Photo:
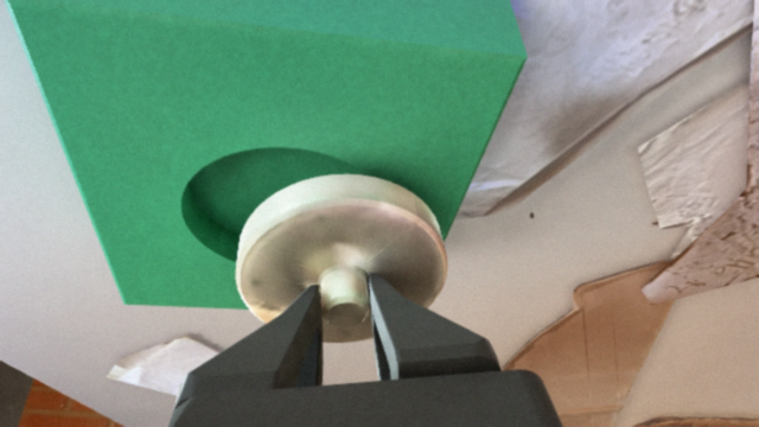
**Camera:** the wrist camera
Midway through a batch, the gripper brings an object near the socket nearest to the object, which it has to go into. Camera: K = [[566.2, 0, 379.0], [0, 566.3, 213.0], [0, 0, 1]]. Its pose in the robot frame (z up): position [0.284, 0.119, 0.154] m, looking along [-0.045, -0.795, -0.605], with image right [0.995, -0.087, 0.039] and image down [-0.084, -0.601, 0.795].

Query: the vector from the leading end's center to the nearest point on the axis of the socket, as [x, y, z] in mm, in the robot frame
[-17.7, 7.9, 0.0]
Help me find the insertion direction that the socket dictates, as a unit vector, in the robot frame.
[0.00, 0.00, -1.00]
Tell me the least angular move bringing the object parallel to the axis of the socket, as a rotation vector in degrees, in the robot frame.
[11, -4, 0]
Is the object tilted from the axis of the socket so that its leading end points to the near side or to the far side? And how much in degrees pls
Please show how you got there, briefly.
If it were straight, the object would be seen about 57° from end-on
It's seen about 45° from end-on
Its tail end leans 57 - 45 = 12° to the near side, so its leading end points to the far side
So: far side, 12 degrees
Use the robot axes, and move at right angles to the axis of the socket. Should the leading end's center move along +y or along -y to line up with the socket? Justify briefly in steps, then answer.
Move right ≈ -18.9 mm, along [0.98, -0.20, 0.00]
Move to the far side ≈ -4.3 mm, along [-0.20, -0.98, 0.00]
y: -18.9 × -0.2 + -4.3 × -0.98 = 8.0 mm
So: +y
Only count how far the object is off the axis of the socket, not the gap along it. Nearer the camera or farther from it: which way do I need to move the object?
Nearer the camera.
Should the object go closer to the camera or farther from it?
Closer
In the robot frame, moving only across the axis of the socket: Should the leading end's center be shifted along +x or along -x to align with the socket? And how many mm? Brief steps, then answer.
Move right ≈ -18.9 mm, along [0.98, -0.20, 0.00]
Move to the far side ≈ -4.3 mm, along [-0.20, -0.98, 0.00]
x: -18.9 × 0.98 + -4.3 × -0.2 = -17.7 mm
So: -x, 17.7 mm
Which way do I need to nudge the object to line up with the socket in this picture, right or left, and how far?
Left, 18.9 mm
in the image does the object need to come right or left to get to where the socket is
left
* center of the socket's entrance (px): x=287, y=218
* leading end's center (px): x=341, y=251
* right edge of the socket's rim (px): x=389, y=222
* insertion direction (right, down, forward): [-0.04, -0.80, 0.61]
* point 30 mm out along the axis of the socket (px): x=282, y=295
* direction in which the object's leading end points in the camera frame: [-0.10, -0.66, 0.74]
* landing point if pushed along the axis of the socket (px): x=341, y=227
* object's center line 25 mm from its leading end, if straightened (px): x=341, y=317
